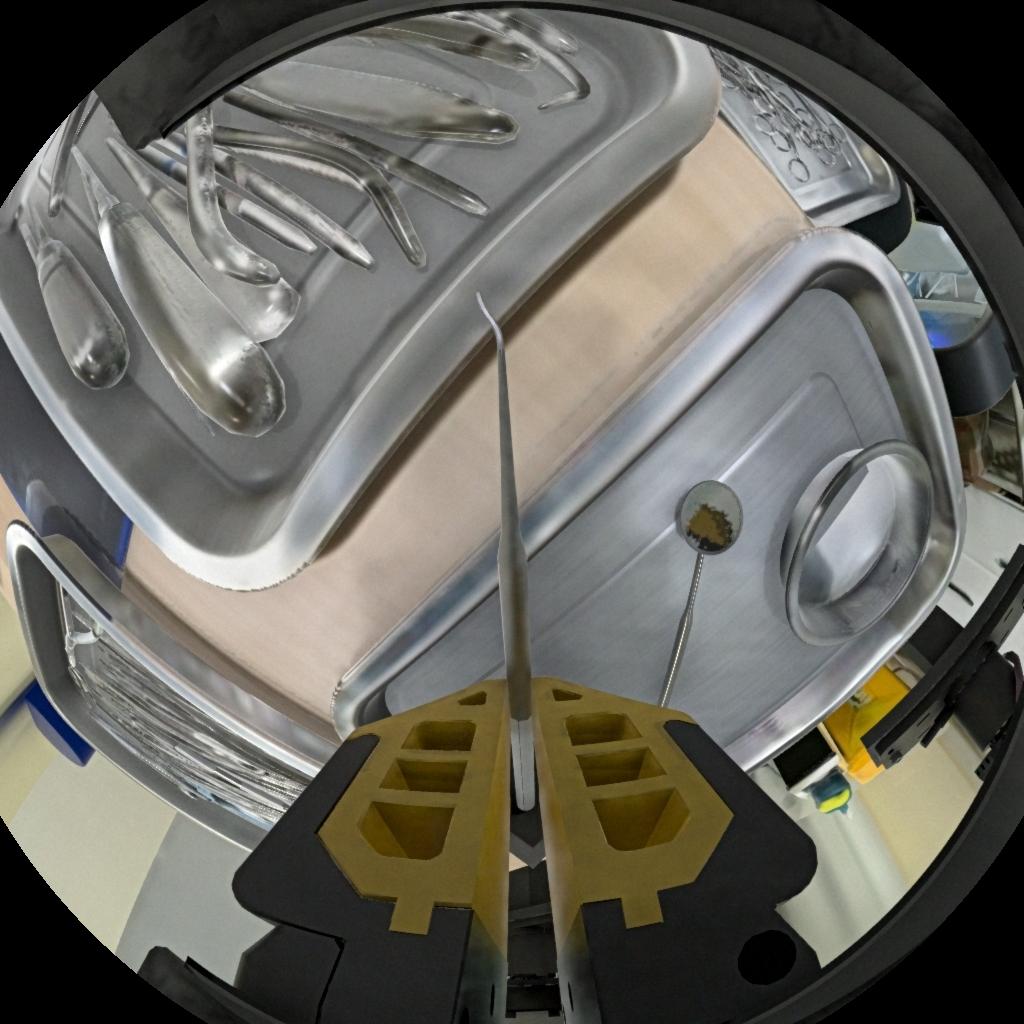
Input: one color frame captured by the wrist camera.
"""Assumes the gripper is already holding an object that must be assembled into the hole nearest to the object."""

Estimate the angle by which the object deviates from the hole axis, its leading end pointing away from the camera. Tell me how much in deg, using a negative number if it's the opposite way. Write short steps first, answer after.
Leading end at [525, 804]
50 mm back along its center line: [520, 707]
If it were straight, that would be at [522, 706]
The difference has a component of 0.7 px towards the camera
At about 3.21 px/mm, that's 0.7 / 3.21 = 0.2 mm
Its tail end leans asin(0.2 / 50) = 0° that way
Answer: 0
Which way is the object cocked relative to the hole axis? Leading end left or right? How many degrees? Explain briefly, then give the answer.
Leading end at [525, 804]
50 mm back along its center line: [520, 707]
If it were straight, that would be at [522, 706]
The difference has a component of 2.2 px left
At about 4.41 px/mm, that's 2.2 / 4.41 = 0.5 mm
Its tail end leans asin(0.5 / 50) = 1° that way, so its leading end points right
Answer: Right, 1 degree
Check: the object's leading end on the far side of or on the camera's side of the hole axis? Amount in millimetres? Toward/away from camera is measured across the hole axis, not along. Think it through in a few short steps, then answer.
Leading end at [525, 804], hole at [515, 800]
Gap along the axis ≈ 0.5 mm
Pushed straight in, it lands at [525, 804]
Its miss has a component of 4.5 px towards the camera
Scale that way ≈ 2.61 px/mm
Offset = 4.5 / 2.61 = 1.7 mm
Answer: Camera's side, 1.7 mm
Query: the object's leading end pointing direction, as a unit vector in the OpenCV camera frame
[0.05, 0.92, 0.38]
